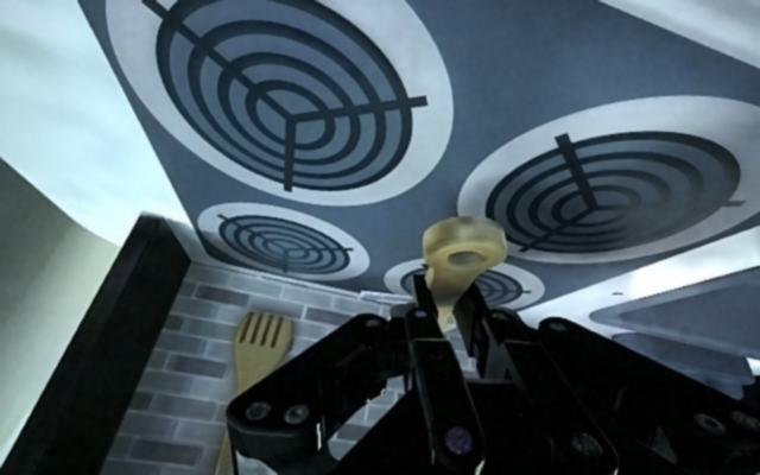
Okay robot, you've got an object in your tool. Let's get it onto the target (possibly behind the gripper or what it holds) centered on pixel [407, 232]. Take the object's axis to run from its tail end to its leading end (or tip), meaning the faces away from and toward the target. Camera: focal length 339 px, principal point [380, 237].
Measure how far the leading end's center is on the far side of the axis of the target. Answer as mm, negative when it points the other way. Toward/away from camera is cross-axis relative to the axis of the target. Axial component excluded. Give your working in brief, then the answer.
Leading end at [439, 293], target at [407, 232]
Gap along the axis ≈ 29.9 mm
Pushed straight on, it lands at [442, 244]
Its miss has a component of 8.6 px to the far side
Scale that way ≈ 0.81 px/mm
Offset = 8.6 / 0.81 = 10.6 mm
Answer: 10.6
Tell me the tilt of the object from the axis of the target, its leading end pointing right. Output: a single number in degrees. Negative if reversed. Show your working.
Leading end at [439, 293]
10 mm back along its center line: [440, 311]
If it were straight, that would be at [438, 311]
The difference has a component of 2.4 px right
At about 1.91 px/mm, that's 2.4 / 1.91 = 1.3 mm
Its tail end leans asin(1.3 / 10) = 7° that way, so its leading end points left
Answer: -7
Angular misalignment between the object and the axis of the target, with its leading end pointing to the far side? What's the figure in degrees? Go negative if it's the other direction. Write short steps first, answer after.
Leading end at [439, 293]
10 mm back along its center line: [440, 311]
If it were straight, that would be at [438, 311]
The difference has a component of 0.0 px to the near side
At about 0.54 px/mm, that's 0.0 / 0.54 = 0.0 mm
Its tail end leans asin(0.0 / 10) = 0° that way
Answer: 0
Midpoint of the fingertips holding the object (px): [439, 293]
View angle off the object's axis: 71°
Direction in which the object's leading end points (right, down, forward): [0.02, -0.88, 0.47]
